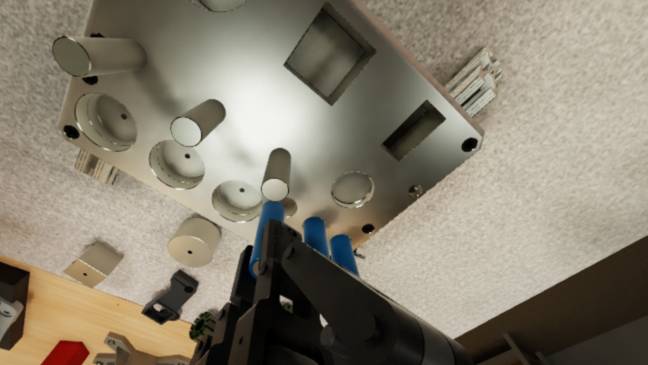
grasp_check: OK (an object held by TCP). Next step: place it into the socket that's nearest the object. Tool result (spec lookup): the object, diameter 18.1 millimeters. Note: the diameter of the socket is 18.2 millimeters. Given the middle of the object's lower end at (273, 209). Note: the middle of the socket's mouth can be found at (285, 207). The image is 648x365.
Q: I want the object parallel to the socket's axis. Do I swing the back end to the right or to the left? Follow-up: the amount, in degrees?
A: 1.1° left
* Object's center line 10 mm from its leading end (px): (272, 216)
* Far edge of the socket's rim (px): (284, 216)
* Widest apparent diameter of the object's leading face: 23 px
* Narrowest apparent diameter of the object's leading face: 20 px
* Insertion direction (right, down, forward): [0.03, -0.49, 0.87]
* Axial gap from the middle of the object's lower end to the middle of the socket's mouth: 3.1 mm
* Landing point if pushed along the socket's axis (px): (273, 207)
